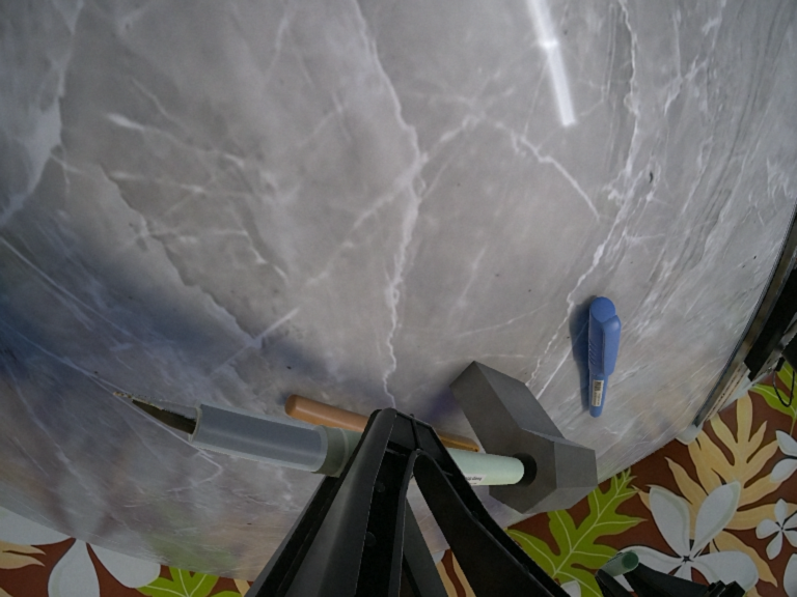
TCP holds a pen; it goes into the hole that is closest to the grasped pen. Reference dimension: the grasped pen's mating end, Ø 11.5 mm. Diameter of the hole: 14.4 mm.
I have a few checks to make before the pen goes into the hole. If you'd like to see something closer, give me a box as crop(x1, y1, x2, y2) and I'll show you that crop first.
crop(450, 390, 590, 530)
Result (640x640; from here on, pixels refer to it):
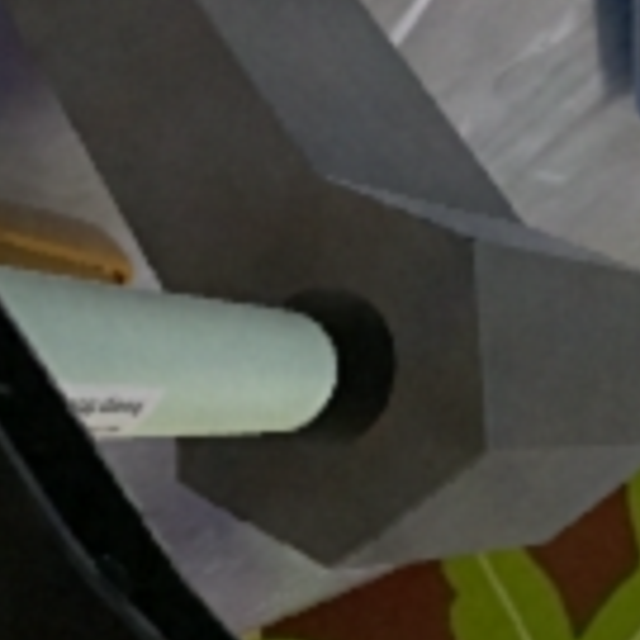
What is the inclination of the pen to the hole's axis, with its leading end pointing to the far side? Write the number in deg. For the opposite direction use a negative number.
-2.9
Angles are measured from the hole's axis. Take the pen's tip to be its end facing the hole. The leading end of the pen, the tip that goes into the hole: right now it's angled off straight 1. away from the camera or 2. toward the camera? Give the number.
2
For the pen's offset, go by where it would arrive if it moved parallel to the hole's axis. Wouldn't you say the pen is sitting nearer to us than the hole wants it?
Yes
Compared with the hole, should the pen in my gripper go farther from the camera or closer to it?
It should go farther from the camera.
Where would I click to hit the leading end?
(294, 371)
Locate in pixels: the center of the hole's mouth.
(320, 369)
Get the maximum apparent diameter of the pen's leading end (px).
116 px
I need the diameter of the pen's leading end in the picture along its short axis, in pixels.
97 px
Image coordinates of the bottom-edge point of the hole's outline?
(310, 452)
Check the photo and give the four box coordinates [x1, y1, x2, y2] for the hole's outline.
[248, 286, 395, 451]
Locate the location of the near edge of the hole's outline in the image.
(396, 374)
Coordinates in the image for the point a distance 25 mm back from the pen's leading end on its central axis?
(100, 361)
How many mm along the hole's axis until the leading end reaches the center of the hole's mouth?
8.1 mm
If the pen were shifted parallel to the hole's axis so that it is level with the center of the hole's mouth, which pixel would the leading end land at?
(342, 375)
